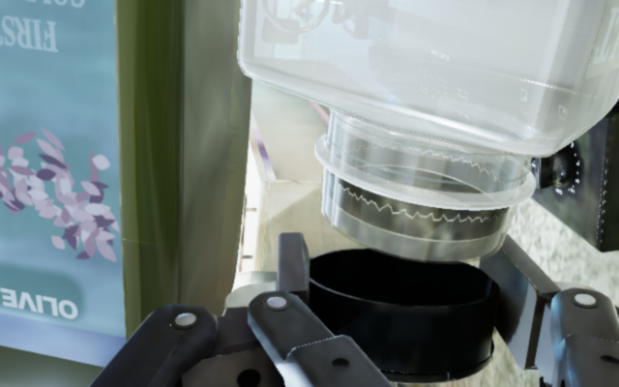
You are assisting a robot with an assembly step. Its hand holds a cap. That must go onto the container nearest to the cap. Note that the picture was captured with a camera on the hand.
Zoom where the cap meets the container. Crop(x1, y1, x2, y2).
crop(200, 50, 530, 380)
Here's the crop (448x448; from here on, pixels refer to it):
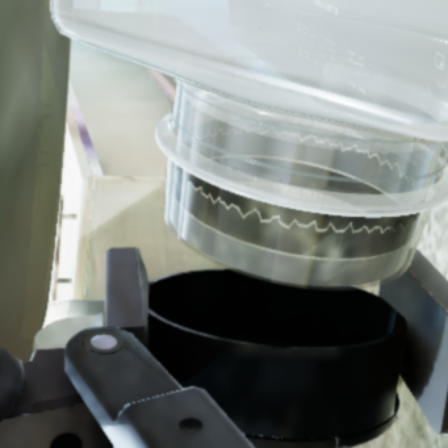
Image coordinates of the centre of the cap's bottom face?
x=268, y=302
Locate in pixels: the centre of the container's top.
x=285, y=228
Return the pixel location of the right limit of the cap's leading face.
x=407, y=317
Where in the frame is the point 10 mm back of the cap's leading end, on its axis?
x=264, y=349
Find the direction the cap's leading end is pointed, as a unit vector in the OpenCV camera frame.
[0.05, -0.99, -0.16]
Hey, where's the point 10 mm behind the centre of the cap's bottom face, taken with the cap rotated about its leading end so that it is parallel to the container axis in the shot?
x=260, y=343
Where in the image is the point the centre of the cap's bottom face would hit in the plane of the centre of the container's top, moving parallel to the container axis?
x=282, y=229
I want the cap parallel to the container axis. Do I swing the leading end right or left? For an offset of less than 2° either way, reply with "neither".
right
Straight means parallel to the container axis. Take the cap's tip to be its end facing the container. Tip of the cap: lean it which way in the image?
Right
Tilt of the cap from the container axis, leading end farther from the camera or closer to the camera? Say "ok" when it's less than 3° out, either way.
farther
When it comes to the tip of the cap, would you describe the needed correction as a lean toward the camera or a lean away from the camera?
Toward
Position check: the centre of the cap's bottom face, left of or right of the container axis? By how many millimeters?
0.6 mm left
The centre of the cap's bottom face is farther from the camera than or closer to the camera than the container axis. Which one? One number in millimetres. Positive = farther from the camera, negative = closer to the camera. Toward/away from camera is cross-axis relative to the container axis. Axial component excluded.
-0.6
